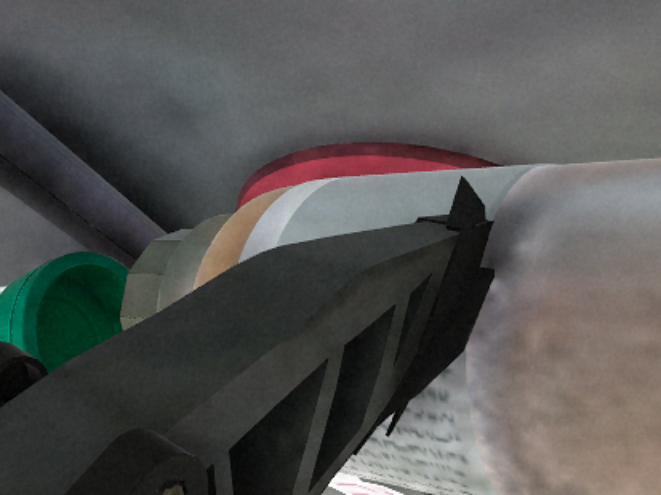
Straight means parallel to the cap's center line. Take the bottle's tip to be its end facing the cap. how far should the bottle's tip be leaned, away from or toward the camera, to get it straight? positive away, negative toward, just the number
-5°
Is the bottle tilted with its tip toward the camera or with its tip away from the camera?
It's tilted 5° with its tip away from the camera.
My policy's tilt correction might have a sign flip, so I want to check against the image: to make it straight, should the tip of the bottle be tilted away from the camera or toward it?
The tip should be tilted toward the camera.
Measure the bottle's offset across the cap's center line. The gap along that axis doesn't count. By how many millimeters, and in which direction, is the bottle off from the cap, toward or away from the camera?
6 mm away from the camera
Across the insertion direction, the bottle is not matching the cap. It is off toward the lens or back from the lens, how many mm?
Back from the lens, 6 mm.
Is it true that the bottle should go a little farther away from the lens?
No
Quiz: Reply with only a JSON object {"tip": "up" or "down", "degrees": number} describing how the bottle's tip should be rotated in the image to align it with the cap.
{"tip": "down", "degrees": 14}
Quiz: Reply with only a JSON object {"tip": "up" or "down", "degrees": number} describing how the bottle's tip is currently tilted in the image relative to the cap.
{"tip": "up", "degrees": 14}
